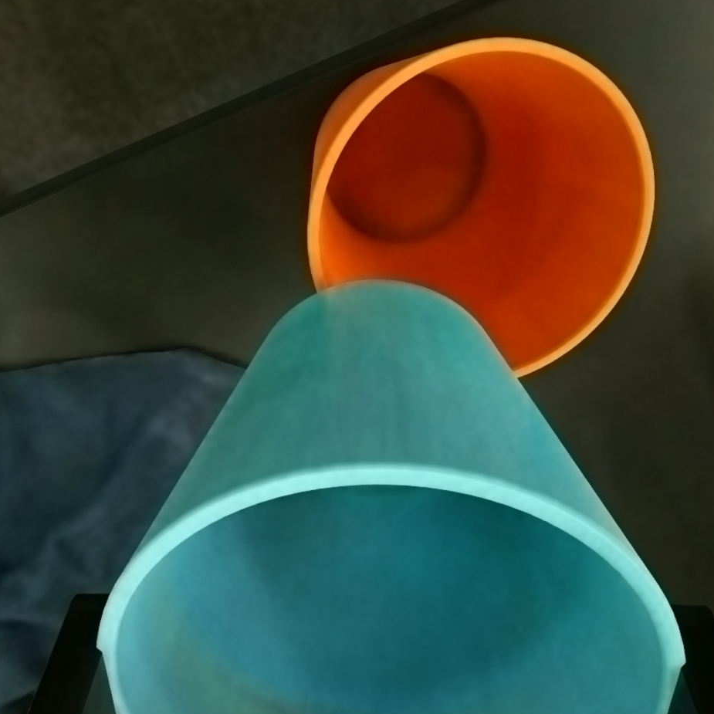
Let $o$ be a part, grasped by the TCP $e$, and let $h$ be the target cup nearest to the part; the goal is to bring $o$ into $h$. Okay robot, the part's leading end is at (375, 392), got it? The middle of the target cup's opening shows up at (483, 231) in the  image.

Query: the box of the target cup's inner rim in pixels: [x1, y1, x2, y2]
[319, 50, 645, 379]

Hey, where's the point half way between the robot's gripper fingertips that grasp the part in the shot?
(378, 591)

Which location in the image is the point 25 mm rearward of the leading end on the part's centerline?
(376, 455)

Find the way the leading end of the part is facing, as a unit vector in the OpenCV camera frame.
[0.08, -0.52, 0.85]

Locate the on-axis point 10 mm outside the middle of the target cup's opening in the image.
(497, 244)

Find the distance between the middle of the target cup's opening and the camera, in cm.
18.8 cm

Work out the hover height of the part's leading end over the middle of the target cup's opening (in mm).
13.1 mm

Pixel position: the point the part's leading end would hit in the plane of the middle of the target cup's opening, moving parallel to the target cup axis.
(365, 367)

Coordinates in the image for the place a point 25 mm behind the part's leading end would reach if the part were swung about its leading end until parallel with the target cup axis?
(399, 449)

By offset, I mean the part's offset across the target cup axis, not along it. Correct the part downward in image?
No

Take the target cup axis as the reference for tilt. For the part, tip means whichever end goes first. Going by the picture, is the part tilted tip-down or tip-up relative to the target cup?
tip-up

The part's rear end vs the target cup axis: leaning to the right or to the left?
left

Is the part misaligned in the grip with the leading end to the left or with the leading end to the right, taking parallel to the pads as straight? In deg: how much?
0°

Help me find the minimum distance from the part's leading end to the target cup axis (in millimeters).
41.1 mm

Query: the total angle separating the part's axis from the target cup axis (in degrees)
11°
